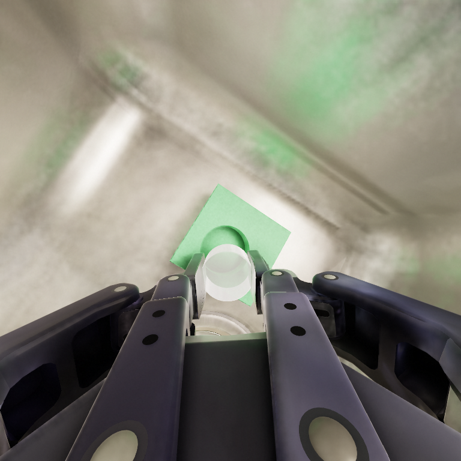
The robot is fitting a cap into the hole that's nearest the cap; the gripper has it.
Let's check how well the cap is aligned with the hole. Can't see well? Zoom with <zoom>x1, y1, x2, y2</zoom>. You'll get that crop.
<zoom>160, 210, 290, 340</zoom>
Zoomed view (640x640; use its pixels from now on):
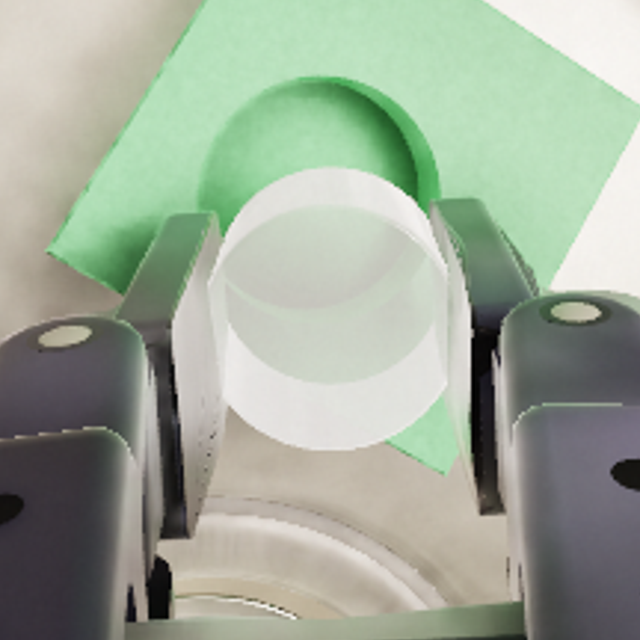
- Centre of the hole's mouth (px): [322, 199]
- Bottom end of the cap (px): [331, 277]
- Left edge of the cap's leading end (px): [217, 274]
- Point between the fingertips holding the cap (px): [331, 287]
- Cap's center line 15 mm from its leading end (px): [331, 322]
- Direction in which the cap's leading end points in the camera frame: [-0.01, -0.16, 0.99]
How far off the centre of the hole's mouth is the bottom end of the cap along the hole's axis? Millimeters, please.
Hard to tell when looking along the axis: probably 0 to 13 mm. A side view would settle it.
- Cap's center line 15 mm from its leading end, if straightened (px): [356, 298]
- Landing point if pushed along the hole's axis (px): [324, 272]
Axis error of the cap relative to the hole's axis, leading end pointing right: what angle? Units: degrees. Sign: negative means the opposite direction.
11
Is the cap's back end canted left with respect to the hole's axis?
Yes
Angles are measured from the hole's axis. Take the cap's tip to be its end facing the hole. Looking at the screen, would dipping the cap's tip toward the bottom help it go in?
Yes
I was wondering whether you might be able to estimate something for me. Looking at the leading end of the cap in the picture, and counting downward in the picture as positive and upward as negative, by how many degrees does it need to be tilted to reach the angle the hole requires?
+11°
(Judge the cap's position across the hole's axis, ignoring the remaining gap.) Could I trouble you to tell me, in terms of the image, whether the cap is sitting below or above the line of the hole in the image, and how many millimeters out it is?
Below, 10 mm
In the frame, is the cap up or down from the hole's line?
It's down from the line in the frame.
